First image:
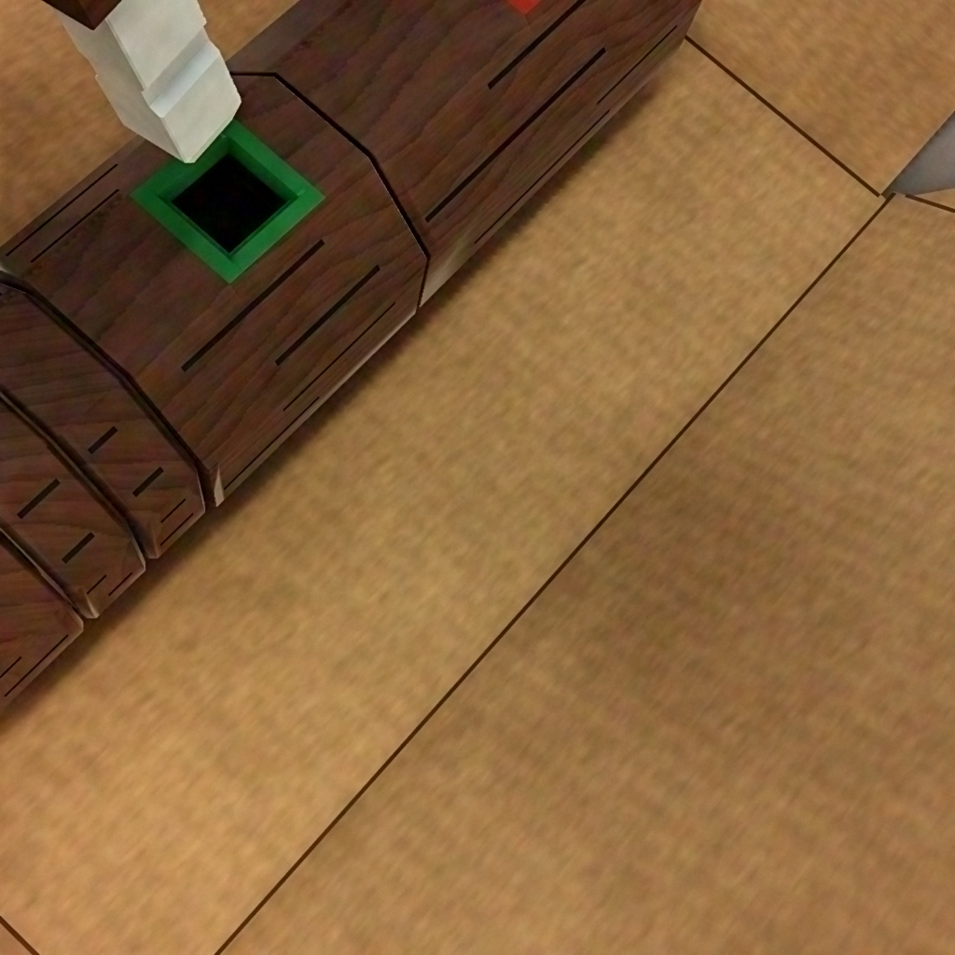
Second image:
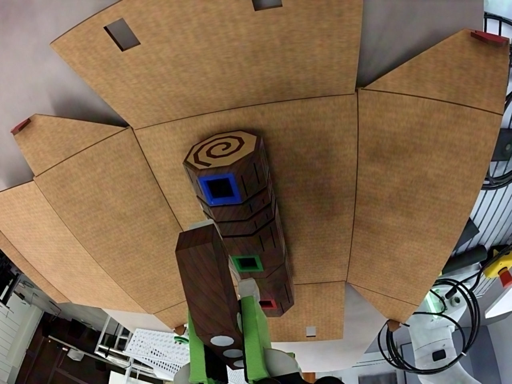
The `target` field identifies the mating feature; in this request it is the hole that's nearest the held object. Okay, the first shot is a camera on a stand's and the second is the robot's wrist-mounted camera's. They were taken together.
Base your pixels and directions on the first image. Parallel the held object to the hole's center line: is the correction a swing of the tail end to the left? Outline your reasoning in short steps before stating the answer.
Leading end at [190, 127]
20 mm back along its center line: [139, 30]
If it were straight, that would be at [179, 35]
The difference has a component of 39.4 px to the left
At about 8.26 px/mm, that's 39.4 / 8.26 = 4.8 mm
Its tail end leans asin(4.8 / 20) = 14° that way, so its leading end points to the right
Answer: No

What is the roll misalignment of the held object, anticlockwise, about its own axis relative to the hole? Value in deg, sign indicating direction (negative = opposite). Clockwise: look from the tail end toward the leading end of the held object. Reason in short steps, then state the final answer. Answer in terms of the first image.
Across its leading end, its midline runs from [167, 153] to [213, 101]
Matched to the hole, that would run from [165, 152] to [215, 103]
So it's rolled about 5° anticlockwise
Answer: 5

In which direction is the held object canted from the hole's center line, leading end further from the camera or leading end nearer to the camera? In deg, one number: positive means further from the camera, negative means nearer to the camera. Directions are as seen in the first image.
-4

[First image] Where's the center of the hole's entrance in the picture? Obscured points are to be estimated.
[228, 196]

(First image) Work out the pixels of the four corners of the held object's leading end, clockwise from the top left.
[186, 86], [240, 117], [194, 170], [140, 137]

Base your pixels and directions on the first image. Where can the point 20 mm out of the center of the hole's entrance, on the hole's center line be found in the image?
[222, 121]

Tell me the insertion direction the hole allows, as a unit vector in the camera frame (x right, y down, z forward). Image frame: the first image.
[-0.15, 0.31, 0.94]

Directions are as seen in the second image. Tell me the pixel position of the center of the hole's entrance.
[247, 263]

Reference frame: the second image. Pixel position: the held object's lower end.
[248, 282]

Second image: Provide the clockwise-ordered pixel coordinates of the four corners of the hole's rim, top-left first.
[236, 258], [254, 258], [258, 268], [240, 269]

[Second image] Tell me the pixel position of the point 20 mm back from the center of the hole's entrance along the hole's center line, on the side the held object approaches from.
[244, 286]

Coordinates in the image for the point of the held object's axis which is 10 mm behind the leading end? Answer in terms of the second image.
[248, 293]

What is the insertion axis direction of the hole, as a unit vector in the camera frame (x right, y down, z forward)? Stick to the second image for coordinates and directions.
[0.09, -0.64, 0.77]

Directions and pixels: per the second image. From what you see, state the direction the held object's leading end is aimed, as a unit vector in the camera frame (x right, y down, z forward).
[-0.08, -0.49, 0.87]

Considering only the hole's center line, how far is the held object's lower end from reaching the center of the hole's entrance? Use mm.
18.3 mm

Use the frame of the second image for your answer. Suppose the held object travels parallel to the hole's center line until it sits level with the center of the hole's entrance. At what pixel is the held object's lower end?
[250, 261]

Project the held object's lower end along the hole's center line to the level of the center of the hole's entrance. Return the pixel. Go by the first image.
[198, 195]

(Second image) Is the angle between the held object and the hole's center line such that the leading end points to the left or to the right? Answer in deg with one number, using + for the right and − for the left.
-9

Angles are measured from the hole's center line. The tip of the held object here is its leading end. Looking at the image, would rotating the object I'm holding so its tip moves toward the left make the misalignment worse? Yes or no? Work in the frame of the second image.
Yes

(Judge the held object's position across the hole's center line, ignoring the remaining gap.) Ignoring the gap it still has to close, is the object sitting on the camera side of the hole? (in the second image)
Yes

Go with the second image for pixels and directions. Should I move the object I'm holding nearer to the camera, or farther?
I should move it farther.
